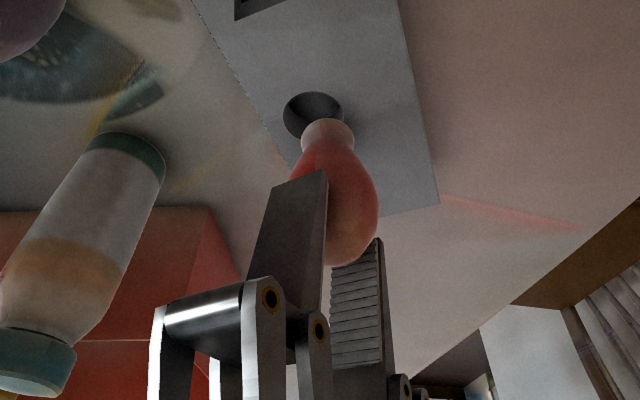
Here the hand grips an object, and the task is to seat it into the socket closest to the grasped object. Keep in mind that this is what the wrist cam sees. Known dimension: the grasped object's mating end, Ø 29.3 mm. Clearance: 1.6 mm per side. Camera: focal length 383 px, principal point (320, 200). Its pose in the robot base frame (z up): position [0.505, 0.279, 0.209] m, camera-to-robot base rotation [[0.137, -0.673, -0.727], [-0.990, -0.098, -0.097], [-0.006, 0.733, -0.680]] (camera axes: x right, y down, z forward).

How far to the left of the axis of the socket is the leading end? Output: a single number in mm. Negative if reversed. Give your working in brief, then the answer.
Leading end at (327, 138), socket at (313, 118)
Gap along the axis ≈ 10.5 mm
Pushed straight in, it lands at (327, 126)
Its miss has a component of 13.9 px to the right
Scale that way ≈ 1.86 px/mm
Offset = 13.9 / 1.86 = 7.5 mm
Answer: -7.5
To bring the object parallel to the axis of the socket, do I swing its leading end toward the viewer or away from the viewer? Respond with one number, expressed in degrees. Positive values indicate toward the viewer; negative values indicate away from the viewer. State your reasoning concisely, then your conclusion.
If it were straight, the object would be seen about 38° from end-on
It's seen about 38° from end-on
Its back end leans 38 - 38 = 0°
Answer: 0
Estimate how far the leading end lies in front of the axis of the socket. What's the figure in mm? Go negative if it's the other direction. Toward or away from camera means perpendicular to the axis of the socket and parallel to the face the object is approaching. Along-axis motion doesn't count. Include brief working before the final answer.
Leading end at (327, 138), socket at (313, 118)
Gap along the axis ≈ 10.5 mm
Pushed straight in, it lands at (327, 126)
Its miss has a component of 8.0 px away from the viewer
Scale that way ≈ 1.54 px/mm
Offset = 8.0 / 1.54 = 5.2 mm
Answer: -5.2
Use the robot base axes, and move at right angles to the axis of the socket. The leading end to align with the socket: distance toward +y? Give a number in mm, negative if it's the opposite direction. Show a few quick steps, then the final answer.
Move to the right ≈ -7.4 mm, along [0.13, -0.99, 0.00]
Move away from the viewer ≈ -5.2 mm, along [-0.99, -0.13, 0.00]
y: -7.4 × -0.99 + -5.2 × -0.13 = 8.0 mm
Answer: 8.0
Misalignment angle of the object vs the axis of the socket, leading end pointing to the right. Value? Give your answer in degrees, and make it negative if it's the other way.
-1
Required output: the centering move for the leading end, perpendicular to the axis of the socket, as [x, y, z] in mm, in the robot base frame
[4.2, 8.1, 0.0]
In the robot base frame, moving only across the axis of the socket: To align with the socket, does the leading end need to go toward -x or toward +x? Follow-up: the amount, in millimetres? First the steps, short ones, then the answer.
Move to the right ≈ -7.4 mm, along [0.13, -0.99, 0.00]
Move away from the viewer ≈ -5.2 mm, along [-0.99, -0.13, 0.00]
x: -7.4 × 0.13 + -5.2 × -0.99 = 4.2 mm
Answer: 4.2 mm +x
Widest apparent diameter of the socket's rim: 61 px
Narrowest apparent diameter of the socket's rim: 51 px
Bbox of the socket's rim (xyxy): [283, 91, 343, 142]
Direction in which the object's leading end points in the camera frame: [-0.01, -0.73, 0.68]
